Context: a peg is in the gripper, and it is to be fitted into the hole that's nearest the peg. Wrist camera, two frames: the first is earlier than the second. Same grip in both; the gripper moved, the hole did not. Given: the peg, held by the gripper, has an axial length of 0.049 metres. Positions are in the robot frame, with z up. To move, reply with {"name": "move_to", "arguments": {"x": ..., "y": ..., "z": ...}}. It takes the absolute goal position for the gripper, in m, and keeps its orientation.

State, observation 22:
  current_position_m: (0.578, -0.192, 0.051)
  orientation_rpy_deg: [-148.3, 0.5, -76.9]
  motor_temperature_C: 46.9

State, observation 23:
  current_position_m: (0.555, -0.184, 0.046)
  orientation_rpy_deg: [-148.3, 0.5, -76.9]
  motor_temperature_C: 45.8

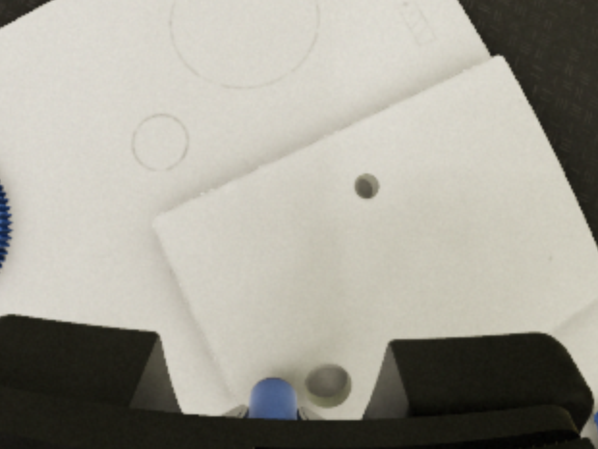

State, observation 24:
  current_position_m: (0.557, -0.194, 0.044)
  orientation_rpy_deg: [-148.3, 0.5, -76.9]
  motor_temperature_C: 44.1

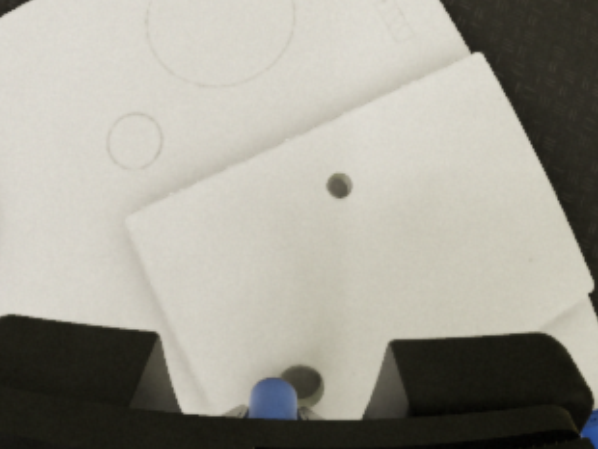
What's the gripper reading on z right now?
0.044 m
